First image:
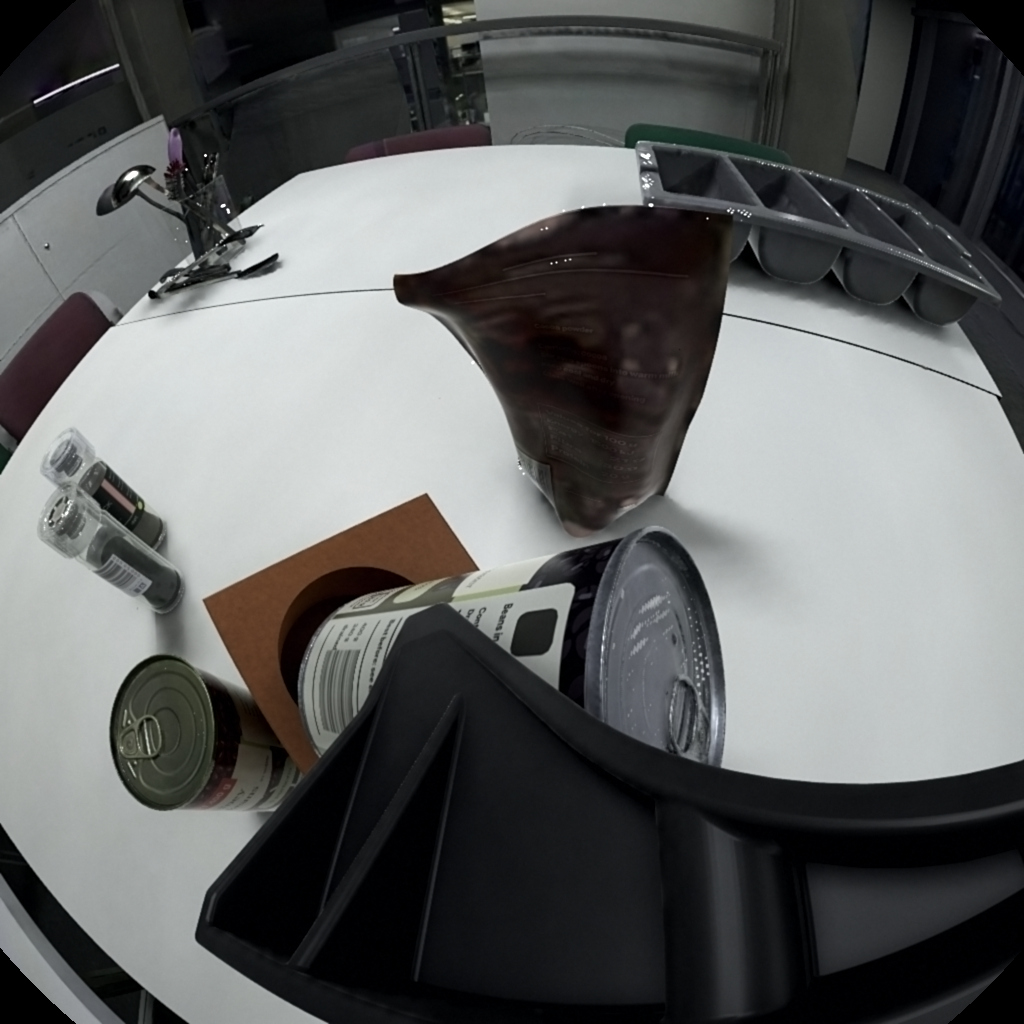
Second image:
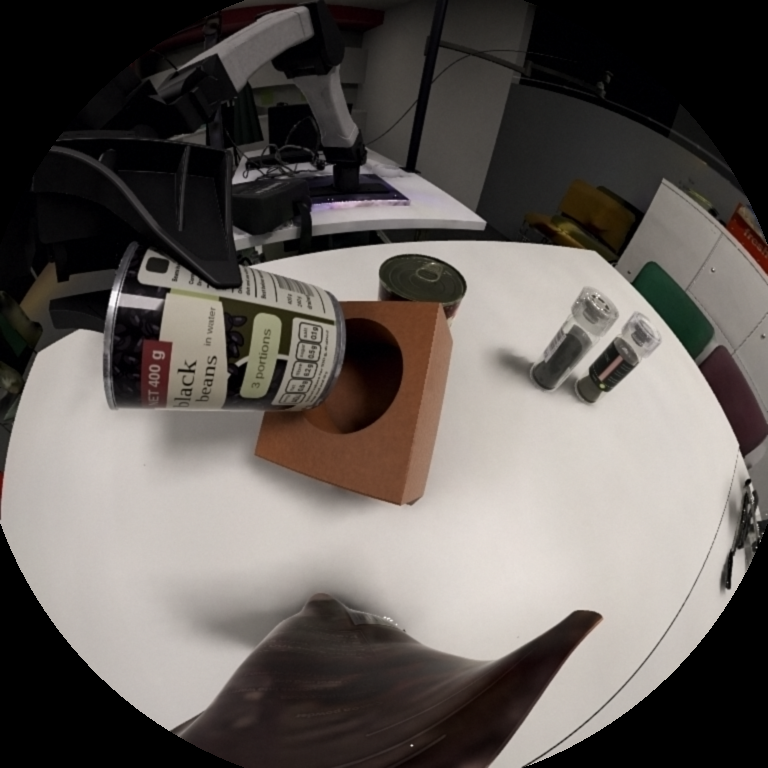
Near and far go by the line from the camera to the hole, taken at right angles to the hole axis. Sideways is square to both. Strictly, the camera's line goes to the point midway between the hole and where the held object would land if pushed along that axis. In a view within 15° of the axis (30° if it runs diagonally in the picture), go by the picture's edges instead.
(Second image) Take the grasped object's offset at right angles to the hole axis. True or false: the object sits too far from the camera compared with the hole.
True

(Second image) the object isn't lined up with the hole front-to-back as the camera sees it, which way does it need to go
forward, toward the camera

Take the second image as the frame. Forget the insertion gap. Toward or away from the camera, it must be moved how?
Toward the camera

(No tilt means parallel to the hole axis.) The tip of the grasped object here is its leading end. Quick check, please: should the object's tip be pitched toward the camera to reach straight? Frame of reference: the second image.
No

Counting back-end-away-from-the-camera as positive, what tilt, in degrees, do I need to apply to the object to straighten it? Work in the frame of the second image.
-14 degrees

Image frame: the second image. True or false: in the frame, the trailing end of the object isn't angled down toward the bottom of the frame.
False

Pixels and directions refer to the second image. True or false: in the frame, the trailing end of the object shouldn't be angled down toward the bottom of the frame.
True
